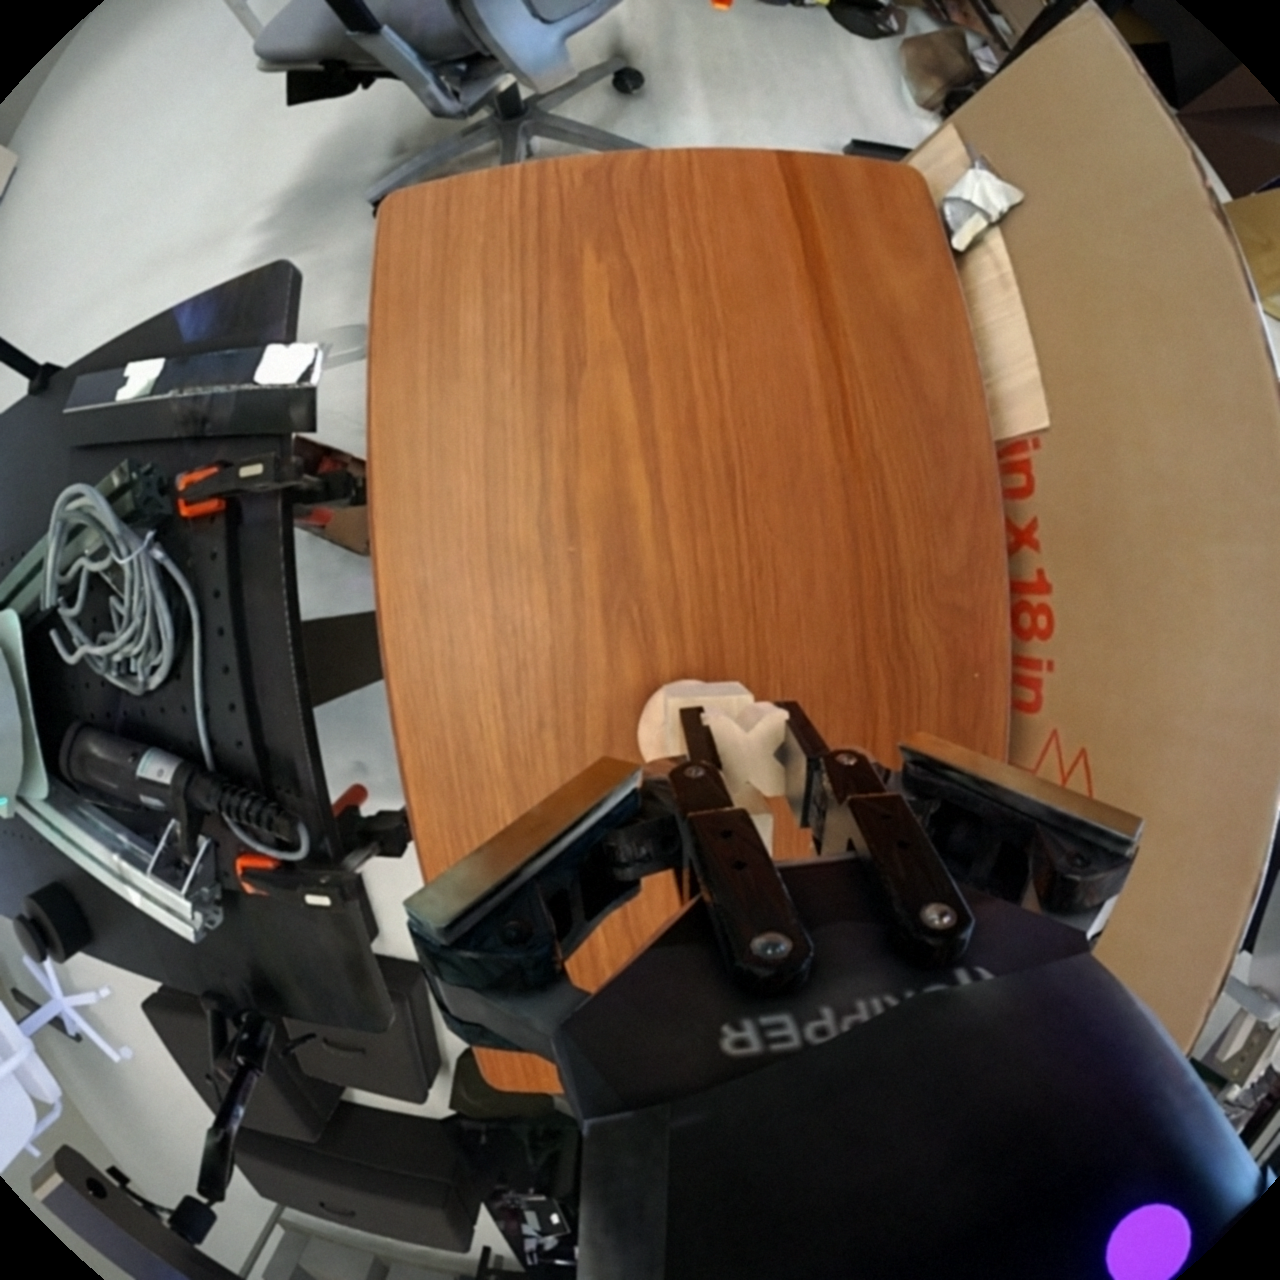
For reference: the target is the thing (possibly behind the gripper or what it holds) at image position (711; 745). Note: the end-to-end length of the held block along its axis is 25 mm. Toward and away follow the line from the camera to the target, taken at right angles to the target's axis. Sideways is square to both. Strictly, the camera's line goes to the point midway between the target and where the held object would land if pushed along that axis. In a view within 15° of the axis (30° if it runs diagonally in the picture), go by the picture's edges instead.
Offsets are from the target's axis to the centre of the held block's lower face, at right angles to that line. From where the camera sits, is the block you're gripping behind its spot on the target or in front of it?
In front
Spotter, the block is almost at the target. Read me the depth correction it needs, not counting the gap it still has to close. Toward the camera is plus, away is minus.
-3 mm
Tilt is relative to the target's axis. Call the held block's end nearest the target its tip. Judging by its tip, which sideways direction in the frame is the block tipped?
Left
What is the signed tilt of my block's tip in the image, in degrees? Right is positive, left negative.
-3°
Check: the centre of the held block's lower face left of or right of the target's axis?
Right
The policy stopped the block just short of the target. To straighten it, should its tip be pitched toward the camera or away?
Its tip should be pitched toward the camera.
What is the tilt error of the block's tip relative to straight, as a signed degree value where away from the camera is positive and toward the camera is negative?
+4°
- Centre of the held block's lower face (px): (732, 741)
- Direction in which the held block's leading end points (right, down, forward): [-0.01, 0.00, 1.00]
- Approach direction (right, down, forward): [0.01, -0.09, 1.00]
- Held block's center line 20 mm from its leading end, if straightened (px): (743, 760)
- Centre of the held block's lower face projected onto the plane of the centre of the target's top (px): (726, 730)
